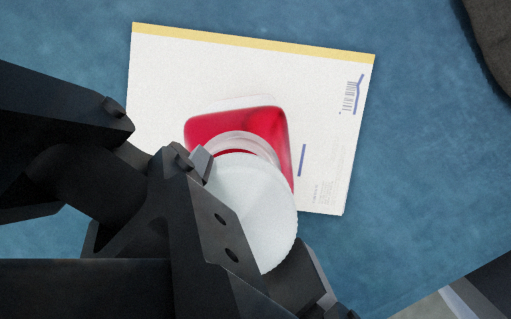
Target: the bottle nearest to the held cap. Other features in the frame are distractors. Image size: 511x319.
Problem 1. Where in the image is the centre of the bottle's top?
(235, 187)
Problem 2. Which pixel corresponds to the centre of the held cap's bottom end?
(238, 205)
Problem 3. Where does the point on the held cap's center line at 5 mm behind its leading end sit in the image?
(238, 210)
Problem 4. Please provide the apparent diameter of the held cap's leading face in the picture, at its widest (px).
108 px
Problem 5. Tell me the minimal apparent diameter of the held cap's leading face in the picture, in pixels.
103 px
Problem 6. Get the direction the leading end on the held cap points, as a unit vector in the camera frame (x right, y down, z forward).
[-0.01, -0.24, 0.97]
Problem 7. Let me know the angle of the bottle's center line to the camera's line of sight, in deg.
17°
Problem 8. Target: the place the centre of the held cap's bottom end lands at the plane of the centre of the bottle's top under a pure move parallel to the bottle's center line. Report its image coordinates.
(239, 194)
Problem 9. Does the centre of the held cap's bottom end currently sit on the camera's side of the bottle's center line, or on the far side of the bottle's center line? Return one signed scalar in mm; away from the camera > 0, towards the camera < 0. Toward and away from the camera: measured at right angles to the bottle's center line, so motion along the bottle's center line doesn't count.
3
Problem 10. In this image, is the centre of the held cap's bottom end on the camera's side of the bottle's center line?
No
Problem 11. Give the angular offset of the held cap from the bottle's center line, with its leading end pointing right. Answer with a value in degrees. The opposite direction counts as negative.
0
